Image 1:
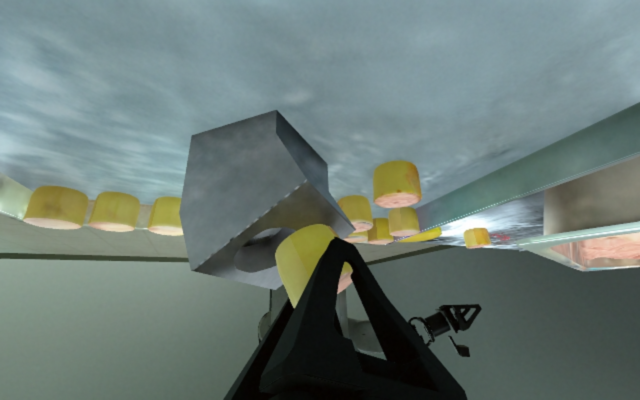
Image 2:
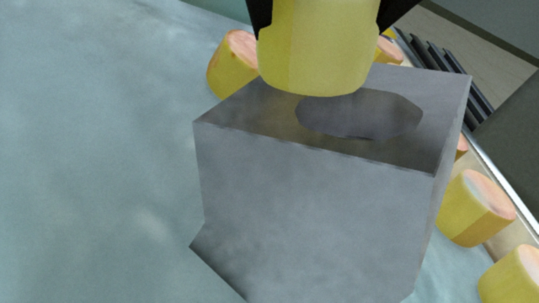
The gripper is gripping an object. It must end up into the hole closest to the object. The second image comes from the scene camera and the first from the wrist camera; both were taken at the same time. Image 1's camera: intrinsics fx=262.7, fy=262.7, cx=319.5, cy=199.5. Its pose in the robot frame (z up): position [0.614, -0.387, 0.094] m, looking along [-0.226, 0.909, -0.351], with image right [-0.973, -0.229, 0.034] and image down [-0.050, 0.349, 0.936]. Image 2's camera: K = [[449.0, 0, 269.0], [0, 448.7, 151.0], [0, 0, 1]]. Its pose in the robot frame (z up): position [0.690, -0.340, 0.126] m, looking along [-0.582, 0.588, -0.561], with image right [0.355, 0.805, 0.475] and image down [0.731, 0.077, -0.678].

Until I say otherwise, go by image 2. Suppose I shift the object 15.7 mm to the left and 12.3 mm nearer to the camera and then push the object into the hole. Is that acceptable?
No. That move goes the wrong way. Tilt the object's tail end 5° to the left and 5° nearer to the camera, pivoting on its leading end. Move the object 15.7 mm to the right and 12.3 mm nearer to the camera. Then slide it straight in.
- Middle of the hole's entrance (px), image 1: [267, 251]
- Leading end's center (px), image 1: [302, 240]
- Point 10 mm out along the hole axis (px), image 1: [274, 265]
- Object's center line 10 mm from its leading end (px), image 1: [309, 255]
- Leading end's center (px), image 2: [310, 82]
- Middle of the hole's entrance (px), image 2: [357, 111]
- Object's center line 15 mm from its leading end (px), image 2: [315, 38]
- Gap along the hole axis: 4.2 mm
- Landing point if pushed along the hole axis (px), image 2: [310, 94]
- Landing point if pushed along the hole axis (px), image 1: [299, 234]
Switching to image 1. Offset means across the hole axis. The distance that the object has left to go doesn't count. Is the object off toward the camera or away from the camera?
toward the camera
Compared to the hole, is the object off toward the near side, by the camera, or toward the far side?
Toward the near side, 0.8 mm.
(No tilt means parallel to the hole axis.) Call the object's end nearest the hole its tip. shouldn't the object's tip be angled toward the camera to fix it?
no
